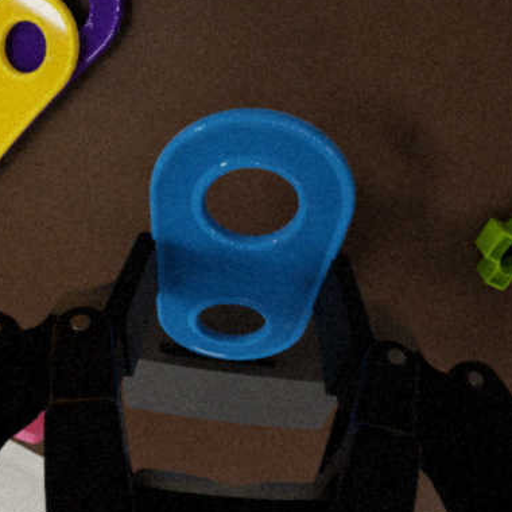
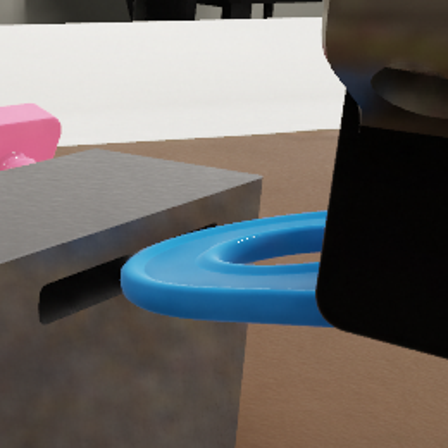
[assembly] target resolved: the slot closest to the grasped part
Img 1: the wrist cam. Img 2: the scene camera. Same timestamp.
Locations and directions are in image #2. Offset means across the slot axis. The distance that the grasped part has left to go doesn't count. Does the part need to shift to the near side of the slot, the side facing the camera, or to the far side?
far
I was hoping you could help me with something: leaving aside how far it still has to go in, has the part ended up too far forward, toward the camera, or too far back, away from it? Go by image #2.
forward
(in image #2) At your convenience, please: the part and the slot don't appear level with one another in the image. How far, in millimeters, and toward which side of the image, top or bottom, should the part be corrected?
Toward the bottom, 2.4 mm
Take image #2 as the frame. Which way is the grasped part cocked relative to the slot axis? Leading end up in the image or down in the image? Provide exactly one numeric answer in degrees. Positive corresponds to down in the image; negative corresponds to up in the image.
11
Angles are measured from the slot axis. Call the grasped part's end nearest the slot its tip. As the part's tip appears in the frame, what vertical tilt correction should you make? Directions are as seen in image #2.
Tip tilted up
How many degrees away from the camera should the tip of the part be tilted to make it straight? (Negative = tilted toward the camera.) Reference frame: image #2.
-3°
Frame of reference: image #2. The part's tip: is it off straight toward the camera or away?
Away, by 3°.
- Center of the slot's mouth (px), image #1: [217, 355]
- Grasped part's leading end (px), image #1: [225, 355]
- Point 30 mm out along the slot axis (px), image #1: [226, 303]
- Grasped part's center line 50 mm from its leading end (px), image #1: [239, 276]
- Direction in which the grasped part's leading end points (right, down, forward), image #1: [-0.09, 0.73, 0.68]
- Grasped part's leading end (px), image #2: [151, 257]
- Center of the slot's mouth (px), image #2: [137, 269]
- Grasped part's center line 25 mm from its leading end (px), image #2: [299, 257]
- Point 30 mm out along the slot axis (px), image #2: [305, 310]
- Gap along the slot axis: 4.8 mm
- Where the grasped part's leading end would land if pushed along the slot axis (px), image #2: [126, 251]
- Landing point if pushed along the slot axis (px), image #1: [224, 363]
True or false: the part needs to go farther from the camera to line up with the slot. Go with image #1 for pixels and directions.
True
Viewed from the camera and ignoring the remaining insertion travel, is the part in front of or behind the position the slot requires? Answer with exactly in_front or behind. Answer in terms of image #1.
in_front
